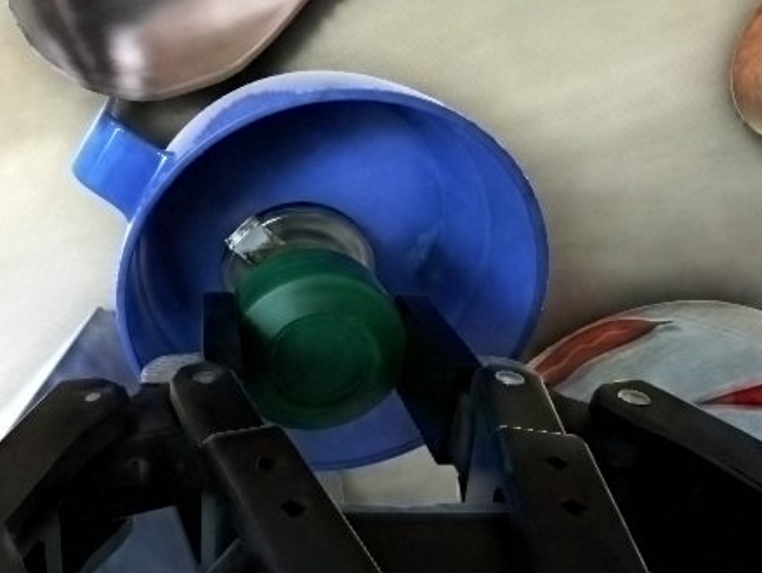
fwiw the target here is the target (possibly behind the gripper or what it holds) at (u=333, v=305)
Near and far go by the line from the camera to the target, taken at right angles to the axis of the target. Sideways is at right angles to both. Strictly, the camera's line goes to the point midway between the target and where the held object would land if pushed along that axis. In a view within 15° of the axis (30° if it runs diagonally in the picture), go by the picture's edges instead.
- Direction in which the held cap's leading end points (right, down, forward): [-0.03, -0.38, 0.92]
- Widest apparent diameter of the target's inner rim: 420 px
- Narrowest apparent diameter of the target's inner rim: 357 px
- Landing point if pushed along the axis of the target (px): (304, 316)
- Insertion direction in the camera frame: [-0.04, -0.42, 0.91]
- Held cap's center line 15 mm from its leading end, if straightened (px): (317, 356)
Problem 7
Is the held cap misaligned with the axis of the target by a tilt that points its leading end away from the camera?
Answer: Yes
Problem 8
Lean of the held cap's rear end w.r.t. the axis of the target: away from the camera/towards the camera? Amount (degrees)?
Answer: Towards, 2 deg
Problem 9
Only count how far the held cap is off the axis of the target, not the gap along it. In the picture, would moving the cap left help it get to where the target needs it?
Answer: No
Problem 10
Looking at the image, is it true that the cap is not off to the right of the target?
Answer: Yes
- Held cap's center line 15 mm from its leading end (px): (317, 354)
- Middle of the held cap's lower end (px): (306, 322)
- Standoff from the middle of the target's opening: 2.8 mm
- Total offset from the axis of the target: 7.7 mm
